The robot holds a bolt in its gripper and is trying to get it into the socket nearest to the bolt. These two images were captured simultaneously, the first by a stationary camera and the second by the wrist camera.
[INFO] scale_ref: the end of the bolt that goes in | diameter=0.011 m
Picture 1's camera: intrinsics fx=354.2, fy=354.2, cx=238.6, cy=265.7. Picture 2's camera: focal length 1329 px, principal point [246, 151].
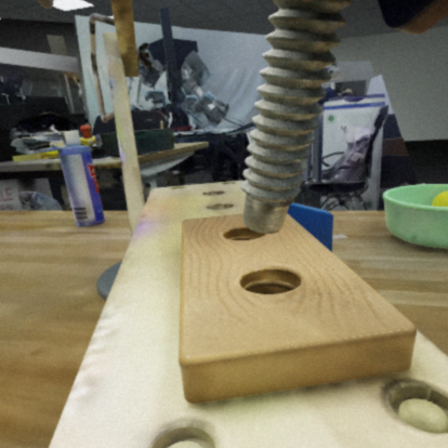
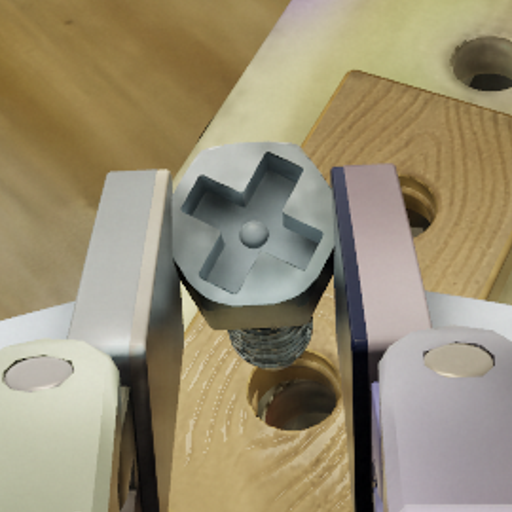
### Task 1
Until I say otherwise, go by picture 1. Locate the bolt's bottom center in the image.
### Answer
[262, 224]
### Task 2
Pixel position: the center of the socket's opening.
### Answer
[270, 279]
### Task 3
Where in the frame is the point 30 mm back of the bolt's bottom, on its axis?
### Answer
[298, 59]
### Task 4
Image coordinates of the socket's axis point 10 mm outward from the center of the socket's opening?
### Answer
[268, 237]
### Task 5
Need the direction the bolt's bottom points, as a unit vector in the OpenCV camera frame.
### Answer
[-0.15, 0.80, 0.58]
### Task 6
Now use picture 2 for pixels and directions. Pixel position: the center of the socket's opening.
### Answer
[293, 388]
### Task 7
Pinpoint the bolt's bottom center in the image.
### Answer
[273, 342]
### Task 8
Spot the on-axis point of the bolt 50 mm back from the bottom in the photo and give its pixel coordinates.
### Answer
[252, 224]
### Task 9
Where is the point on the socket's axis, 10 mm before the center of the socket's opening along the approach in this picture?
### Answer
[287, 352]
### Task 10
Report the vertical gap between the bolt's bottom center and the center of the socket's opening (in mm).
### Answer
13.2 mm
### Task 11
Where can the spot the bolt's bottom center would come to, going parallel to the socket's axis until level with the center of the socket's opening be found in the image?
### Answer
[281, 390]
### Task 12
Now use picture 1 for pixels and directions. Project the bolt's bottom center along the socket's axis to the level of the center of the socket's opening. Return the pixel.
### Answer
[264, 282]
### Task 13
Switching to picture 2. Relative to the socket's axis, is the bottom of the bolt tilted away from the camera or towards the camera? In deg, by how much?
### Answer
away, 18°
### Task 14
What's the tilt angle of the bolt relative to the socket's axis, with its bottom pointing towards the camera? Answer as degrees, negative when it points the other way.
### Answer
-18
